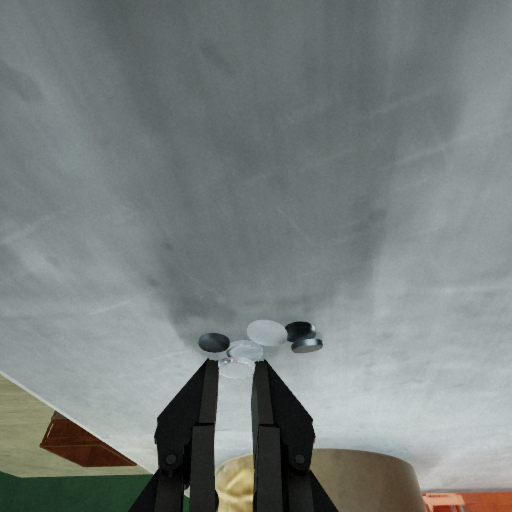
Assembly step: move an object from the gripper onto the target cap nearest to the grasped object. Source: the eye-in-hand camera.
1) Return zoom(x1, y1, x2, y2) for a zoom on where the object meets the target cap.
zoom(190, 290, 290, 390)
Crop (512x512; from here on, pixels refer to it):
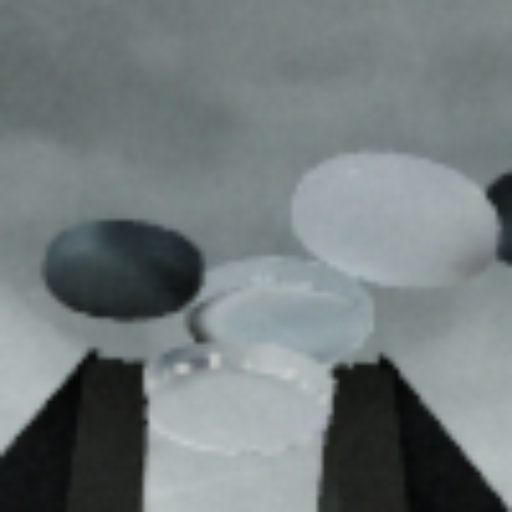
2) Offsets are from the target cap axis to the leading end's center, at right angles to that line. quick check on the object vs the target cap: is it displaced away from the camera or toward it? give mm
toward the camera, 2 mm
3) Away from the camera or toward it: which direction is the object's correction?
Away from the camera.
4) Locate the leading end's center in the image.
(238, 387)
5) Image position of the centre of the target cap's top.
(278, 329)
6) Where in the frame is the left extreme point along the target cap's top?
(182, 326)
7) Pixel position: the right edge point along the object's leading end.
(337, 392)
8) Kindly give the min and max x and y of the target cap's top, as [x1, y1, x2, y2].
[183, 282, 372, 373]
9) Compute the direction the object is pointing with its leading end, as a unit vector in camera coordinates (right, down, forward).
[0.03, -0.71, 0.70]
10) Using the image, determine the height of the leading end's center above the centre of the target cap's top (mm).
7
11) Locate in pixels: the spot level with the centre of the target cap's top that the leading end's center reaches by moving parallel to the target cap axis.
(242, 318)
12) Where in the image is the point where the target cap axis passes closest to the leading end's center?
(275, 398)
